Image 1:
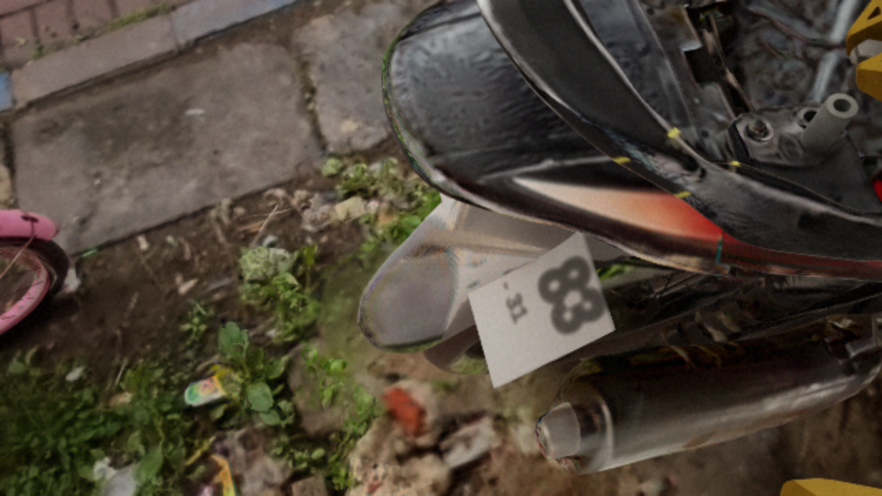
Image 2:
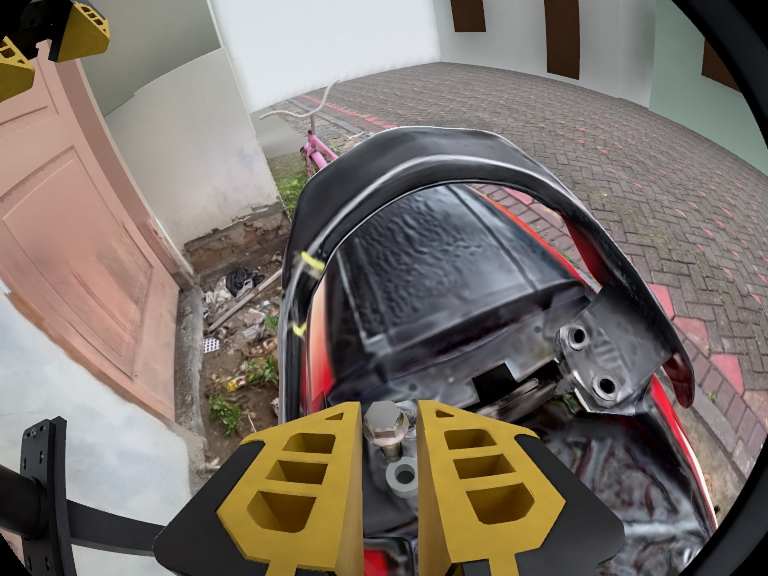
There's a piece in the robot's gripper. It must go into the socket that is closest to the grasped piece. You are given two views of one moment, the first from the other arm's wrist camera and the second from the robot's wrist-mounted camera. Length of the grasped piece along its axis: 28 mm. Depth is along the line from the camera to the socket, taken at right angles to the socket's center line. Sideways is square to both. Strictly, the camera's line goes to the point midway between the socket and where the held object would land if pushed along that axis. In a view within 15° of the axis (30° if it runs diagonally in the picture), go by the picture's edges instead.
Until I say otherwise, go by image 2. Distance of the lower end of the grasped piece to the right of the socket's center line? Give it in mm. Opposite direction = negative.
-3.4
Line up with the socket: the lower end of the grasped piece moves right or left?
Right
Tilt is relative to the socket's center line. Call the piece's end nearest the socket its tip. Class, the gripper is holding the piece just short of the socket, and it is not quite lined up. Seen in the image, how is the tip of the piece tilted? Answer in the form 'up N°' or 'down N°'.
down 12°
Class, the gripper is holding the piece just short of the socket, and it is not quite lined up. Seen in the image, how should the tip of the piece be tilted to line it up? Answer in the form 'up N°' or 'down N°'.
up 12°
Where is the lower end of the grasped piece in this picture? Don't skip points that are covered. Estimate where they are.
(393, 455)
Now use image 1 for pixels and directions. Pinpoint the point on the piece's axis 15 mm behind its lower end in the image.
(863, 65)
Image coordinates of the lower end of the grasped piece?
(854, 85)
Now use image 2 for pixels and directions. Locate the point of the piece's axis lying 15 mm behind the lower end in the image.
(388, 435)
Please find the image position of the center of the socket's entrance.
(404, 474)
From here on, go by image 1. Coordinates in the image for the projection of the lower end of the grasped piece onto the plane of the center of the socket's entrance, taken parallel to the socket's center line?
(835, 110)
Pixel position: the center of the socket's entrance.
(842, 105)
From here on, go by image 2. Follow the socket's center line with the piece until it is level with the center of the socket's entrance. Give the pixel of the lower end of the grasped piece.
(396, 465)
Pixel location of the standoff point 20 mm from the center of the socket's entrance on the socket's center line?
(403, 465)
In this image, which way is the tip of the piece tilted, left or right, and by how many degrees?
Right, 2 degrees
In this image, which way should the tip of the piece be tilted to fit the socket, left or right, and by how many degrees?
Left, 2 degrees
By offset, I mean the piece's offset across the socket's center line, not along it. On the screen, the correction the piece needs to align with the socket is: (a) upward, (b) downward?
(b) downward
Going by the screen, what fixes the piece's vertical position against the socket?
Bring it lower
